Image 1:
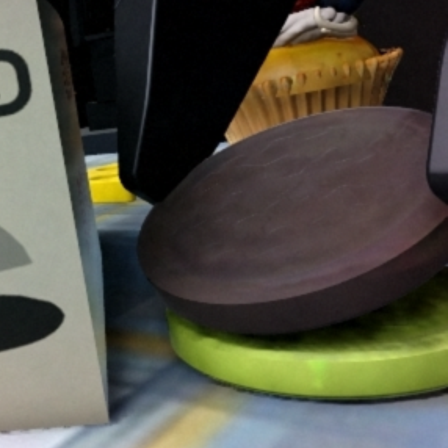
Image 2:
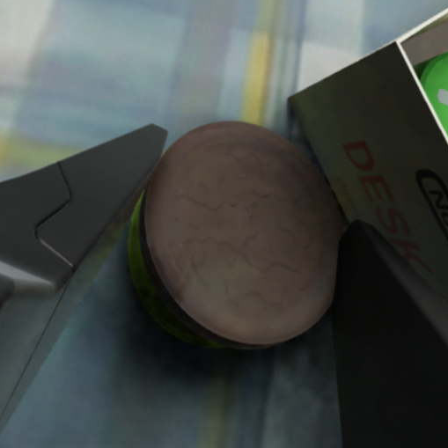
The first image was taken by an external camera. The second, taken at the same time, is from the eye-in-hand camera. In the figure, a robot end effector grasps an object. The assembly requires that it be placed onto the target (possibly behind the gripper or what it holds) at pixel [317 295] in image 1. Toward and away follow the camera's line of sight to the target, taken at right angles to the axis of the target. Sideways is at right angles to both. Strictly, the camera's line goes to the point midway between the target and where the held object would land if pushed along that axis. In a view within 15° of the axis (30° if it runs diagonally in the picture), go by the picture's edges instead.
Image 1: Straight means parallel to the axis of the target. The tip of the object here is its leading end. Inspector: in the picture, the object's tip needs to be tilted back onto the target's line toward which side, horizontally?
Left

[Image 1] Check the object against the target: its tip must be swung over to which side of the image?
Left

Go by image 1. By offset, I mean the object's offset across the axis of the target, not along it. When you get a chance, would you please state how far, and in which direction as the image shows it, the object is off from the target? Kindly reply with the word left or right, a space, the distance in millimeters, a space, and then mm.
left 1.2 mm

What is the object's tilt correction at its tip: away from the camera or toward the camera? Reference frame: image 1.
The tip needs 21° toward the camera.

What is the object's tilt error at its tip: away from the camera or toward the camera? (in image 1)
The tip is off by 21° away from the camera.

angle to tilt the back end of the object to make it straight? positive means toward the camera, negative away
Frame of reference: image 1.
-21°

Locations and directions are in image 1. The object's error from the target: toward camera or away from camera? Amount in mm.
Toward camera, 2.7 mm.

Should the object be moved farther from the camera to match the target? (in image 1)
Yes
